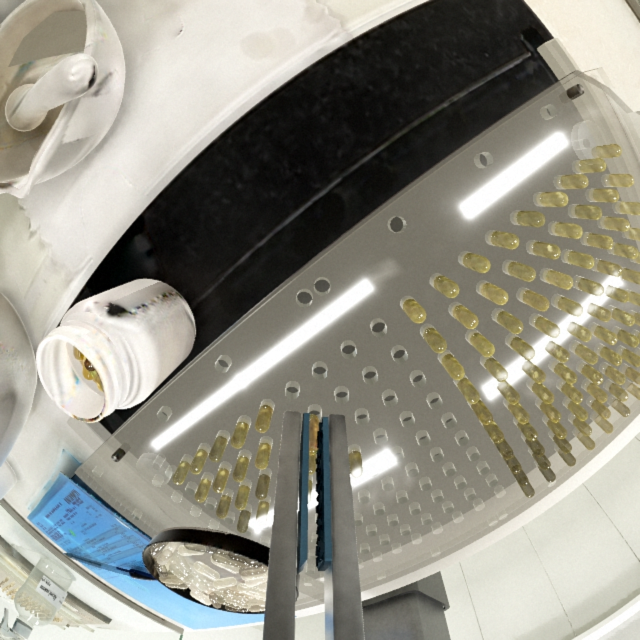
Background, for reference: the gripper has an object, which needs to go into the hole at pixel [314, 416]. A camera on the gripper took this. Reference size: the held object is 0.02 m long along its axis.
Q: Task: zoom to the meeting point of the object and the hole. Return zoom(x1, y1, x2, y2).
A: zoom(250, 390, 370, 510)
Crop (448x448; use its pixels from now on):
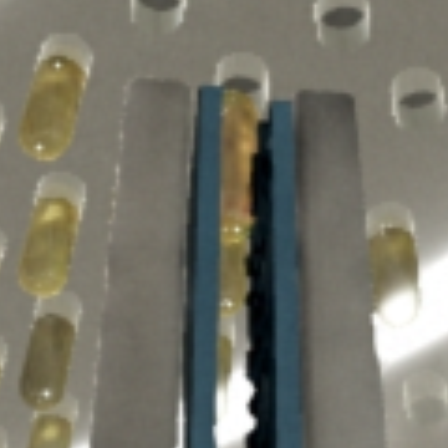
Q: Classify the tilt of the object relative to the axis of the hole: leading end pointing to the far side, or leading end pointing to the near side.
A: Near side
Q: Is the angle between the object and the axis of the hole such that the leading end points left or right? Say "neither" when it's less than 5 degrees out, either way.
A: neither
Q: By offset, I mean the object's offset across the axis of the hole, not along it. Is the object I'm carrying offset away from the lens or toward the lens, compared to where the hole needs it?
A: It's offset toward the lens.
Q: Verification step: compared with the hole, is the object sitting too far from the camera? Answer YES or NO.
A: NO
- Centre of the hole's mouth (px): (240, 97)
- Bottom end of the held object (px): (232, 96)
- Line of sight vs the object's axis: 49 degrees
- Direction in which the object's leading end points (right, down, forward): [0.02, -0.53, 0.85]
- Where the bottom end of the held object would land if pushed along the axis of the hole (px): (234, 56)
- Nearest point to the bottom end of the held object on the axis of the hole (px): (238, 139)
